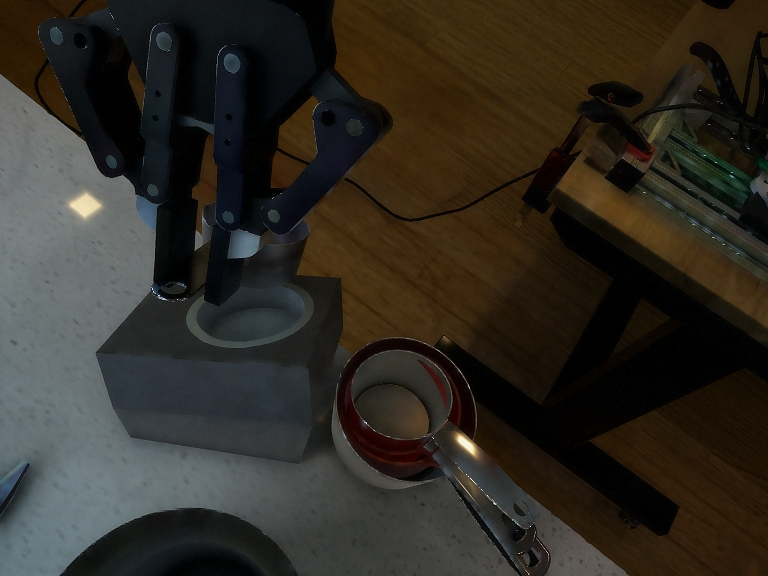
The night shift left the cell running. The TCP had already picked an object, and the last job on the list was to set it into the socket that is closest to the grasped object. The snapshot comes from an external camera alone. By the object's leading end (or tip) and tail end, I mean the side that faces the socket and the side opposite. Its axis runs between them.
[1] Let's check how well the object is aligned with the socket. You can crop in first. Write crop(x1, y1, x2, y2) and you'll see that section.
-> crop(140, 170, 370, 400)
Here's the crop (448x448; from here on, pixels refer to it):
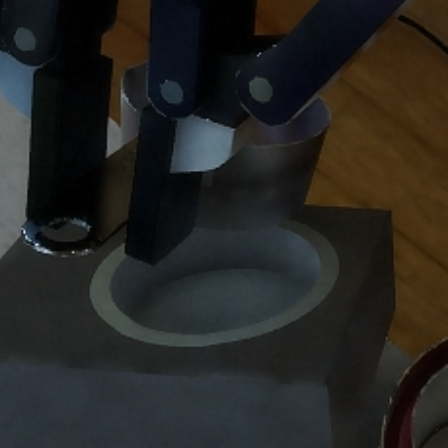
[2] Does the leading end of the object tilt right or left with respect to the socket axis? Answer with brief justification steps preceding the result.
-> Leading end at (215, 185)
10 mm back along its center line: (220, 154)
If it were straight, that would be at (211, 154)
The difference has a component of 8.7 px right
At about 3.67 px/mm, that's 8.7 / 3.67 = 2.4 mm
Its tail end leans asin(2.4 / 10) = 14° that way, so its leading end points left
Answer: left
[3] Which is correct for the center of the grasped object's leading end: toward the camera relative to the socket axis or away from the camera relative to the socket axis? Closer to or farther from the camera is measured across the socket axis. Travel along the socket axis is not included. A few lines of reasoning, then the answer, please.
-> Leading end at (215, 185), socket at (216, 273)
Gap along the axis ≈ 12.7 mm
Pushed straight in, it lands at (220, 224)
Its miss has a component of 47.9 px away from the camera
Scale that way ≈ 1.84 px/mm
Offset = 47.9 / 1.84 = 26.0 mm
Answer: away
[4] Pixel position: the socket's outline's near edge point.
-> (223, 332)
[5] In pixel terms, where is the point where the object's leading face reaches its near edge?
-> (221, 233)
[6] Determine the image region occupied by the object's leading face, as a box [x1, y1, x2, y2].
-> [121, 143, 305, 233]
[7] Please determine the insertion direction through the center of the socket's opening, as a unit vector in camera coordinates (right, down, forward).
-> [0.00, 0.86, 0.51]
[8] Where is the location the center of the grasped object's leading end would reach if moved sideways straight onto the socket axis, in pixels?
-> (210, 233)
